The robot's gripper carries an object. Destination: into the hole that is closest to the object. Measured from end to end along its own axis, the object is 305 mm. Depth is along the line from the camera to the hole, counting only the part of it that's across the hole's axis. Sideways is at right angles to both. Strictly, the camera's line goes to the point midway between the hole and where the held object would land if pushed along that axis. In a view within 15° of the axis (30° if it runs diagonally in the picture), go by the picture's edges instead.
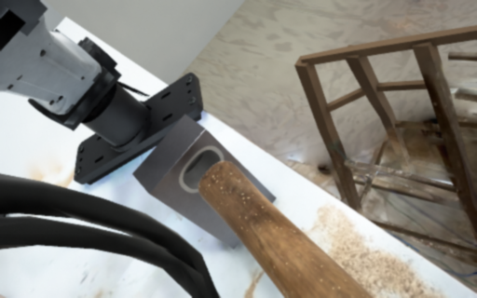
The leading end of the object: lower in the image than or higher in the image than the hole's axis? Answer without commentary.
Higher

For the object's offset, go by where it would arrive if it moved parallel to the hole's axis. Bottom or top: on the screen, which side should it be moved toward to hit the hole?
bottom

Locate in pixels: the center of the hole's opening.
(202, 169)

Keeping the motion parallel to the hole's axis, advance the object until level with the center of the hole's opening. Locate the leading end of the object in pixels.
(202, 166)

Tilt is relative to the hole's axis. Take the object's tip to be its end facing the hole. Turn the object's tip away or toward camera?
toward

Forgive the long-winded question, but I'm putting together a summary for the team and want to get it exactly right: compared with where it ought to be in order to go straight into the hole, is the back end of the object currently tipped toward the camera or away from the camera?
Toward

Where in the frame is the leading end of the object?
(215, 177)

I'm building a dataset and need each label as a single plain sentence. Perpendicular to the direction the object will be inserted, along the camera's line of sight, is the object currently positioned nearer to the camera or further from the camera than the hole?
It is positioned nearer to the camera.

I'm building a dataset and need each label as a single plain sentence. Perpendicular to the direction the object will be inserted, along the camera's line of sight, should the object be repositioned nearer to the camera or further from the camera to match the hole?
It should be repositioned further from the camera.

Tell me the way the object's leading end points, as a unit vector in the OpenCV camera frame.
[-0.45, -0.38, 0.81]
